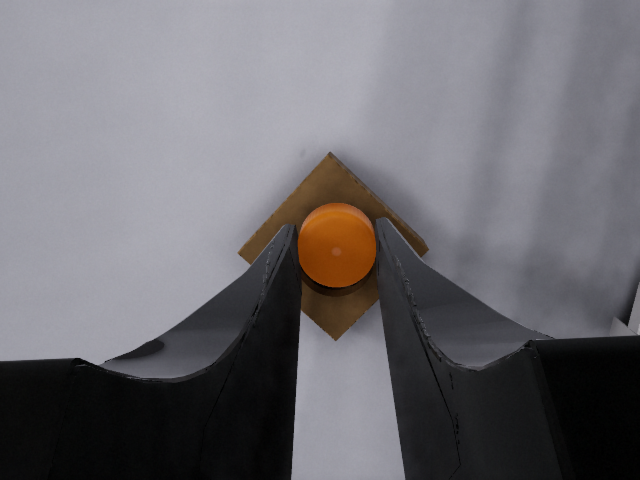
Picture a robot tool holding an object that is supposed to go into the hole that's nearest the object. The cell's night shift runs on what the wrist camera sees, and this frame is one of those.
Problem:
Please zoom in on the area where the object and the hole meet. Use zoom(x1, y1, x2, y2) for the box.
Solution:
zoom(240, 140, 470, 370)
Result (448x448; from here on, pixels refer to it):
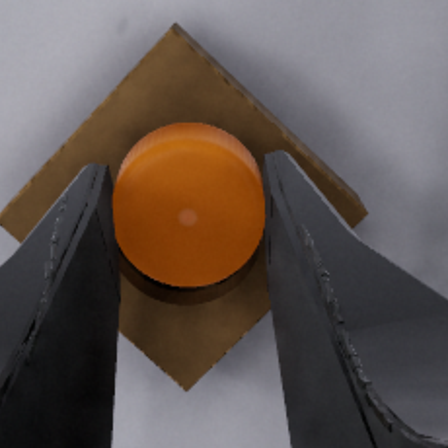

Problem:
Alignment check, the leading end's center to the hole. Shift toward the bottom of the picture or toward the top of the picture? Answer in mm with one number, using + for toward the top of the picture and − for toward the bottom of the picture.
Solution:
-6.6

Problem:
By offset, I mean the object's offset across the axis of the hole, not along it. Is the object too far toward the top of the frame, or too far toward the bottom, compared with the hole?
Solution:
Too far toward the top
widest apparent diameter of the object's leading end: 148 px
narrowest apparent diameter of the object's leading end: 141 px
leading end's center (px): (189, 194)

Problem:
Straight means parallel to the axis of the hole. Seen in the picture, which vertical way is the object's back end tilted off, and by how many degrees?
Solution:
Down, 4°

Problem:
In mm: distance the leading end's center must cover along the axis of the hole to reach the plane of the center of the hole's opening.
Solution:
Can't tell exactly from nearly end-on: about 1 to 19 mm. A look from the side would settle it.
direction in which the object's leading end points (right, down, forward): [0.05, -0.28, 0.96]

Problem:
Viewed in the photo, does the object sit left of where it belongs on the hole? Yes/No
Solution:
No
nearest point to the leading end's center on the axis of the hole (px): (183, 239)
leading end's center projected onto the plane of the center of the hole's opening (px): (189, 187)
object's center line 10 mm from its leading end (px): (187, 215)
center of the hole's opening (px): (184, 231)
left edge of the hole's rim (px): (107, 230)
